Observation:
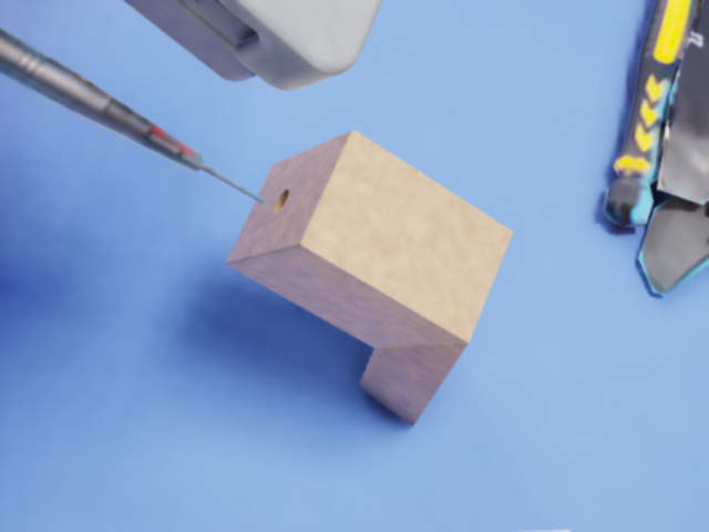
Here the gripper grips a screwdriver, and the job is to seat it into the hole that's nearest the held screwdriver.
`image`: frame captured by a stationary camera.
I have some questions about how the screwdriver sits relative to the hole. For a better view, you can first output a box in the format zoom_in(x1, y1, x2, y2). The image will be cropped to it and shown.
zoom_in(160, 110, 300, 250)
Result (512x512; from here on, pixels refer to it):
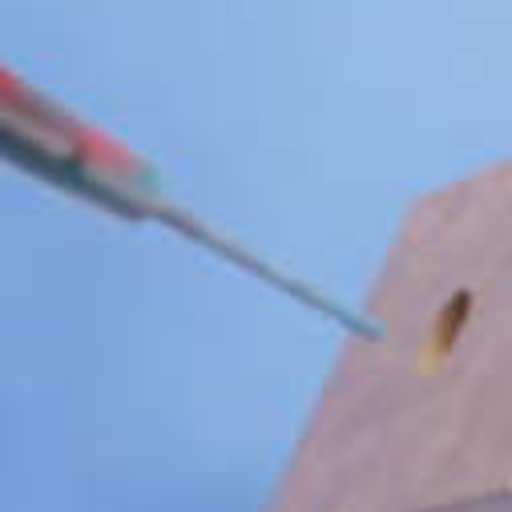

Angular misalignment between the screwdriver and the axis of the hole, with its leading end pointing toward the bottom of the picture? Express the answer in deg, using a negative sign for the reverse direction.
-1

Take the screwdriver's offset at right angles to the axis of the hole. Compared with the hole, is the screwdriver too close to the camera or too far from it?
Too far

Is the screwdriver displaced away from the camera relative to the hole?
Yes
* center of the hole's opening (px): (443, 333)
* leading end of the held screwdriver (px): (378, 333)
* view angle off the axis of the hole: 74°
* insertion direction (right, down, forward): [0.80, 0.47, 0.36]
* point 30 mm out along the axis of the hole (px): (68, 109)
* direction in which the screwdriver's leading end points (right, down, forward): [0.81, 0.46, 0.36]
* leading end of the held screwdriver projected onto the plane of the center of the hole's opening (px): (402, 348)
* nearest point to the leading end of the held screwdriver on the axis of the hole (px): (418, 318)
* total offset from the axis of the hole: 7.1 mm
